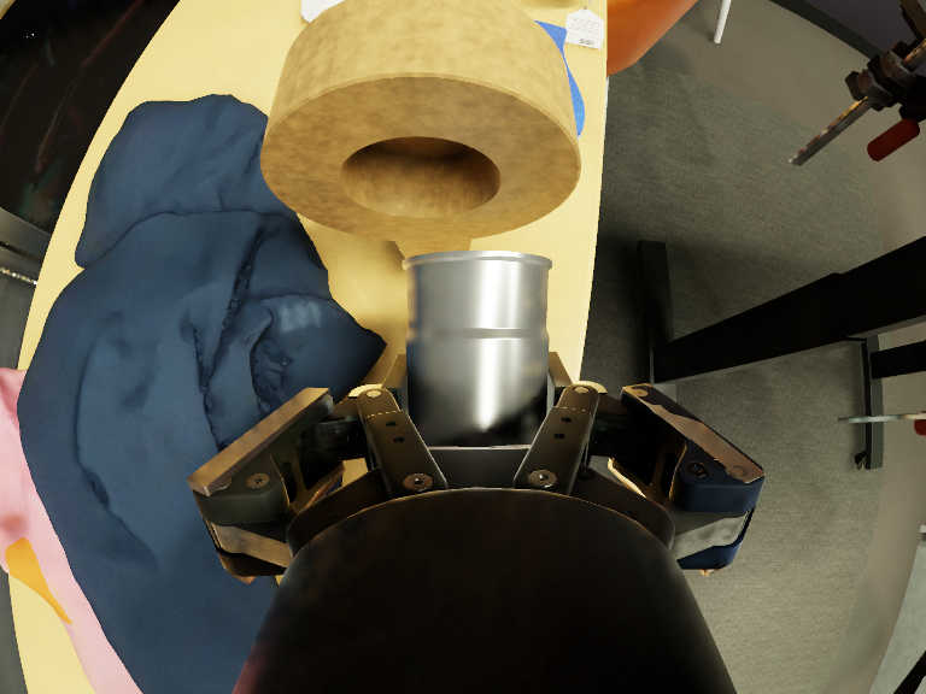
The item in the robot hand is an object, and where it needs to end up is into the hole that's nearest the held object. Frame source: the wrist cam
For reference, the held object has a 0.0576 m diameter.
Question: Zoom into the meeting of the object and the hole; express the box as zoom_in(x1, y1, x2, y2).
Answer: zoom_in(210, 130, 740, 660)
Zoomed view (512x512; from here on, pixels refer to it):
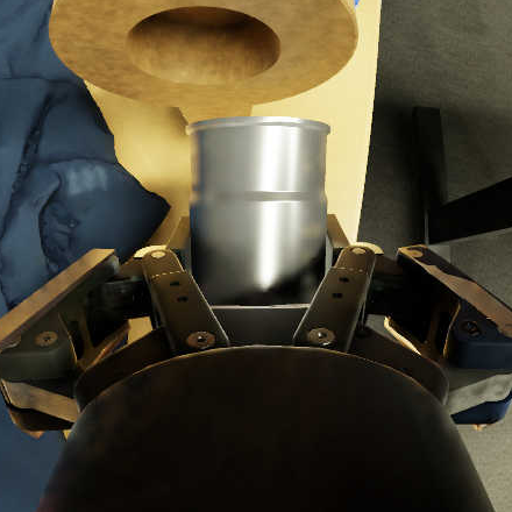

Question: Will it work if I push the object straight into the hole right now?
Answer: Not yet. Tilt the object's back end 12° to the near side, pivoting on its leading end. Shift the object 21.7 mm left and 20.7 mm to the near side. Then guide it straight in.

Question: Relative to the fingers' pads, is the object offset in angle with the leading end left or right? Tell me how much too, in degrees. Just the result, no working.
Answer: right, 1°
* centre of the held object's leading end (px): (258, 128)
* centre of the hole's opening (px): (202, 51)
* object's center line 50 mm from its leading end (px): (258, 253)
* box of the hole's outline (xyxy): [124, 6, 281, 84]
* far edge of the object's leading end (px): (254, 136)
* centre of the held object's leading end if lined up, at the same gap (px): (200, 108)
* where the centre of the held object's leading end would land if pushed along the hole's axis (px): (257, 76)
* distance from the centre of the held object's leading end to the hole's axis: 30.0 mm
